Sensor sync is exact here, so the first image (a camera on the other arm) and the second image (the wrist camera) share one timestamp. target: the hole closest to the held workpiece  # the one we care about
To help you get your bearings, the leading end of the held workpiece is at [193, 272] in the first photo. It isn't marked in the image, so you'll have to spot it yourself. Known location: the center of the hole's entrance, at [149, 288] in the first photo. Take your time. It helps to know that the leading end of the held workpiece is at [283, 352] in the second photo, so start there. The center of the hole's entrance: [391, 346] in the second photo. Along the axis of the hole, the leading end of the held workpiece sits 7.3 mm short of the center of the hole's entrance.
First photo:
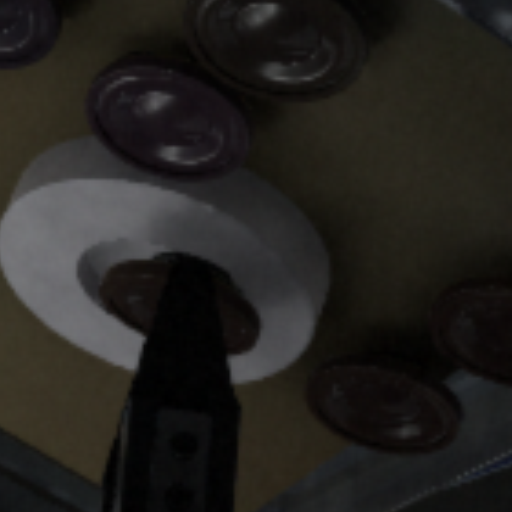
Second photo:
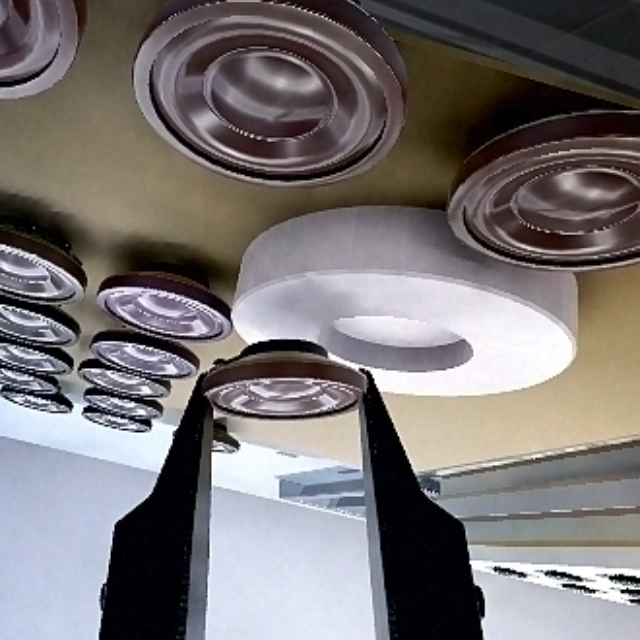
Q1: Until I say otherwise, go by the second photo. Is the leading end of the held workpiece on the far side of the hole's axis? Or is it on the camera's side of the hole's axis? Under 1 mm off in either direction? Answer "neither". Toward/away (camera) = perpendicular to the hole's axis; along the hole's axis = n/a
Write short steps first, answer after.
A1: The second photo: leading end at [283, 352], hole at [391, 346]
The first photo: leading end at [193, 272], hole at [149, 288]
Let g be the gap along the axis, d the offset away from the second photo's camera, and s the offset to the right in the second photo
s ≈ -21.8 mm
In the second photo it looks 3.6 mm out along the axis: 0.94 g + 0.34 d + 0.03 s = 3.6
In the first photo it looks 7.0 mm across the axis (right is positive): -1.0 d + 0.03 s = 7.0
Solving: g = 7.3 mm, d = -7.7 mm
=> Camera's side
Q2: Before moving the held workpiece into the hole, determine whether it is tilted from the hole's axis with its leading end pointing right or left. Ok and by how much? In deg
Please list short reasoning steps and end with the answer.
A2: Leading end at [283, 352]
10 mm back along its center line: [284, 399]
If it were straight, that would be at [275, 399]
The difference has a component of 9.0 px right
At about 5.05 px/mm, that's 9.0 / 5.05 = 1.8 mm
Its back end leans asin(1.8 / 10) = 10° that way, so its leading end points left
=> Left, 10 degrees
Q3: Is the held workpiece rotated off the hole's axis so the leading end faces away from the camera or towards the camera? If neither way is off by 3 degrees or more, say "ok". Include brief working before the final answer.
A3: Leading end at [283, 352]
10 mm back along its center line: [284, 399]
If it were straight, that would be at [275, 399]
The difference has a component of 0.0 px away from the camera
At about 1.31 px/mm, that's 0.0 / 1.31 = 0.0 mm
Its back end leans asin(0.0 / 10) = 0° that way
=> ok
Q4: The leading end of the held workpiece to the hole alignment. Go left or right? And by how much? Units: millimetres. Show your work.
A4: Leading end at [283, 352], hole at [391, 346]
Gap along the axis ≈ 7.3 mm
Pushed straight in, it lands at [289, 319]
Its miss has a component of 105.1 px left
Scale that way ≈ 4.82 px/mm
Offset = 105.1 / 4.82 = 21.8 mm
=> Right, 21.8 mm
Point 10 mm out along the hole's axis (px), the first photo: [134, 324]
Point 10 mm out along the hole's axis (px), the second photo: [386, 391]
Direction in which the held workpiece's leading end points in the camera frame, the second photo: [0.01, -0.93, 0.36]
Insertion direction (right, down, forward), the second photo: [0.19, -0.92, 0.33]
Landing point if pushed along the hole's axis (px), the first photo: [204, 245]
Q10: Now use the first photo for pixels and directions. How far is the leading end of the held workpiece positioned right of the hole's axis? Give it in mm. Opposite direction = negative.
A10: 7.2
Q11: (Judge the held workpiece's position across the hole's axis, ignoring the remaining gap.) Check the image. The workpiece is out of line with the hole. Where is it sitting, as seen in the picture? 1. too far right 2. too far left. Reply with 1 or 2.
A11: 1
